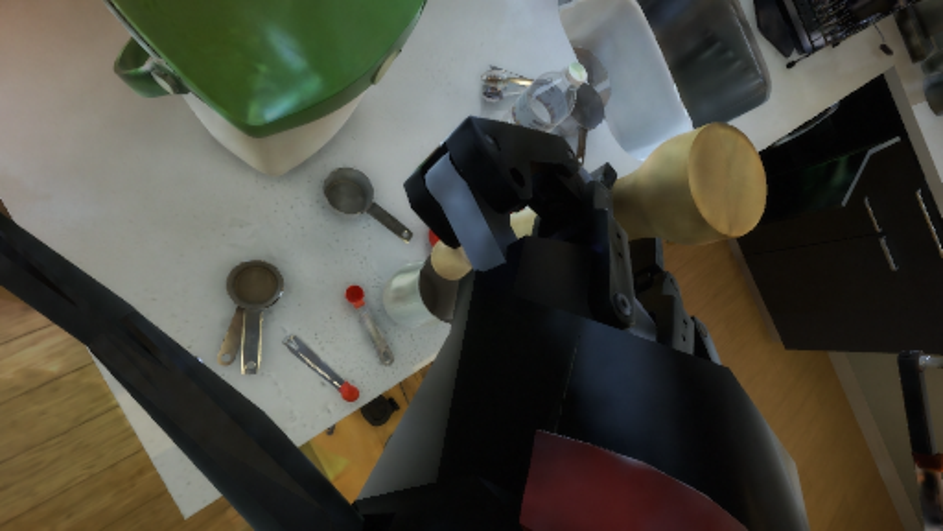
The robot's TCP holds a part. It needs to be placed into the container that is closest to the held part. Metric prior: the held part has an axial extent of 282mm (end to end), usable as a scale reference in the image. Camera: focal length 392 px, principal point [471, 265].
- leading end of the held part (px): [451, 258]
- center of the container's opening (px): [455, 284]
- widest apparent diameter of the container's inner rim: 77 px
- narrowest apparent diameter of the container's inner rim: 70 px
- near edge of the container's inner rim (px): [421, 297]
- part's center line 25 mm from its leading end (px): [459, 255]

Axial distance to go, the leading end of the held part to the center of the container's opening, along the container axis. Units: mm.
Hard to tell from this far: about 0 to 23 mm. A closer look would settle it.
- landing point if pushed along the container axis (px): [447, 260]
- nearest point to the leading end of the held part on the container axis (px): [460, 283]
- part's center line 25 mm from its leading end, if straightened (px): [461, 254]

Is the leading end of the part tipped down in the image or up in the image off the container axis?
up

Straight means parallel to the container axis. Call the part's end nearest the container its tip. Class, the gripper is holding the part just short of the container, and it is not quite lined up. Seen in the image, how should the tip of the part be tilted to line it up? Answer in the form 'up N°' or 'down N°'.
down 3°

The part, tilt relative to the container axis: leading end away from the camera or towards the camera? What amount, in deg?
5 deg away

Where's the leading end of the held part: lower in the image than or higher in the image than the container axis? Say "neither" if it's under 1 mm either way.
higher

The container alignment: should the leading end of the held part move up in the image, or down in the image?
down
